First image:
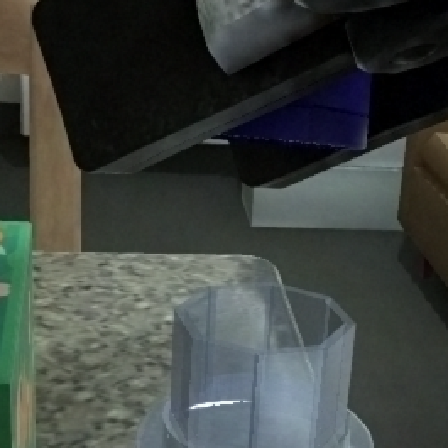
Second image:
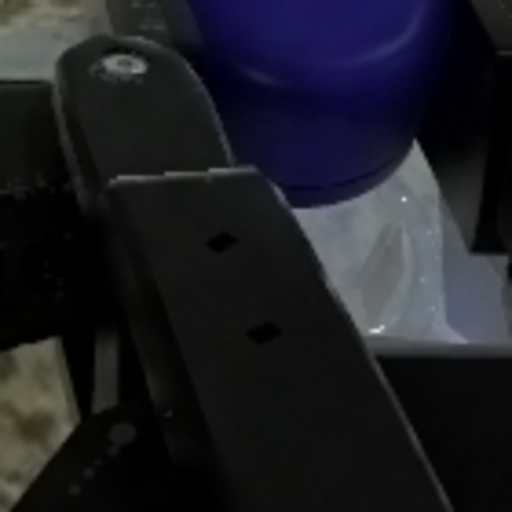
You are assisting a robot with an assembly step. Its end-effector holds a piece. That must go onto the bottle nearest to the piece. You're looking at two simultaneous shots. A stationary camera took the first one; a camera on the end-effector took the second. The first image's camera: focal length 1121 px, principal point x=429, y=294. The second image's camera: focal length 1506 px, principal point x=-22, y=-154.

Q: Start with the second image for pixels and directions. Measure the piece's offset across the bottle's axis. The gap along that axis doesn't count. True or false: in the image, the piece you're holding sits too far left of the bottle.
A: False

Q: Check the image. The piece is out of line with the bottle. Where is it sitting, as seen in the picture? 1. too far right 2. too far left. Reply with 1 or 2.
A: 1

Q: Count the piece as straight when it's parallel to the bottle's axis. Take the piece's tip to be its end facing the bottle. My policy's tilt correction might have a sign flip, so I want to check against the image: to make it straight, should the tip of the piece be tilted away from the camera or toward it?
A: The tip should be tilted away from the camera.

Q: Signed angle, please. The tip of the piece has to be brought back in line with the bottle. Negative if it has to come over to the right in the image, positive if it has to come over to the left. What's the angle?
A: -15.2°

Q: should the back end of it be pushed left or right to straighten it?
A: left

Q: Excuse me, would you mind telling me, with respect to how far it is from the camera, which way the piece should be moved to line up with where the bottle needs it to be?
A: Nearer the camera

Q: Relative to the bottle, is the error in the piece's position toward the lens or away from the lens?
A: Away from the lens

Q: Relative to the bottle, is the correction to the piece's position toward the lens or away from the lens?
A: Toward the lens
